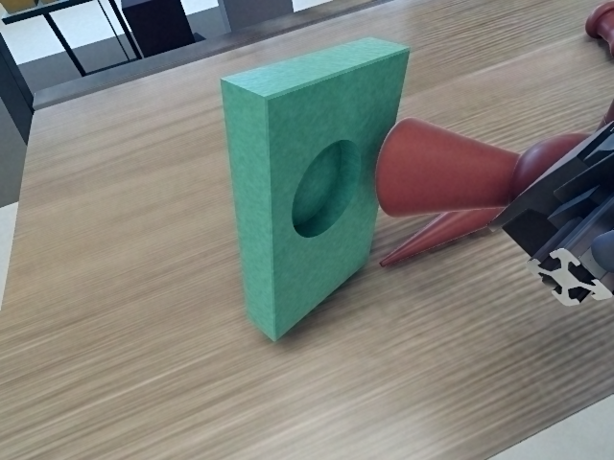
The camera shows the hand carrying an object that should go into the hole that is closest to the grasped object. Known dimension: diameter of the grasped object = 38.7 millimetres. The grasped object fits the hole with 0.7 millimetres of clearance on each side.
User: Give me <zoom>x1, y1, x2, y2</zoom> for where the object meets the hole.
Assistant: <zoom>234, 0, 614, 380</zoom>
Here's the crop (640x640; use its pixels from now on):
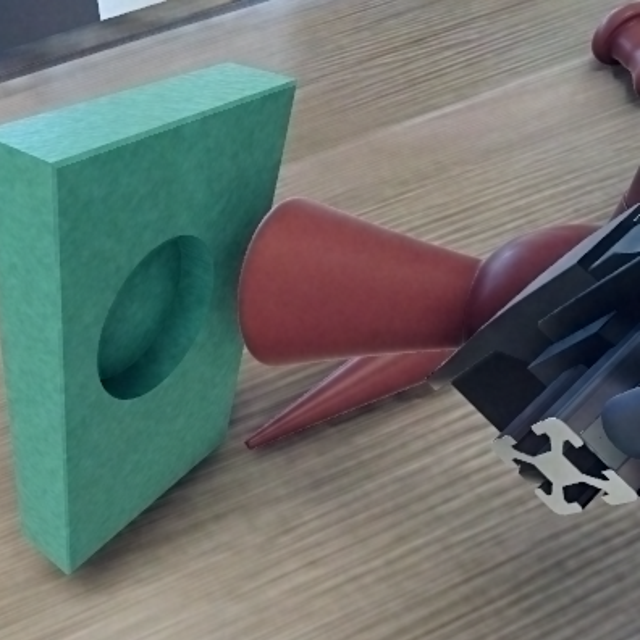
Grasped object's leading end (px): (280, 283)
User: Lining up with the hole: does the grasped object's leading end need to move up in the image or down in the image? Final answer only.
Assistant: Down
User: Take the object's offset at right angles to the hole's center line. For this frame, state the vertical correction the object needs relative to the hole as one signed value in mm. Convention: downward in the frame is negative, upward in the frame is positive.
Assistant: -19.5 mm
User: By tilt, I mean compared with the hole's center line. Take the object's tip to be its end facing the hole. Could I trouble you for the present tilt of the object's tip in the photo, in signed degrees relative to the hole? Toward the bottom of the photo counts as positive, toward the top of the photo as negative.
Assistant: +13°
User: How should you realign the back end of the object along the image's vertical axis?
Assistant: Tilt it down
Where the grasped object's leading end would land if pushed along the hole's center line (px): (229, 261)
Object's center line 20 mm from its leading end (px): (364, 295)
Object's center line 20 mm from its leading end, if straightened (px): (359, 318)
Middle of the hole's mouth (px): (159, 321)
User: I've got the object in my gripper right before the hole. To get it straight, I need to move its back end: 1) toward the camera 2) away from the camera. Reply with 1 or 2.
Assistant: 2
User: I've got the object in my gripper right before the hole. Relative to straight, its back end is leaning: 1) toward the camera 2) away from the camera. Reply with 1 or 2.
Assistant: 1
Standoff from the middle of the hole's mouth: 0.0143 m
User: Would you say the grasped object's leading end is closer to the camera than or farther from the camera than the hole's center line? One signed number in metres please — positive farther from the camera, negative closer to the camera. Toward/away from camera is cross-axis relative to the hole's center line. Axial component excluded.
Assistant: 0.0177
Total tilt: 16°
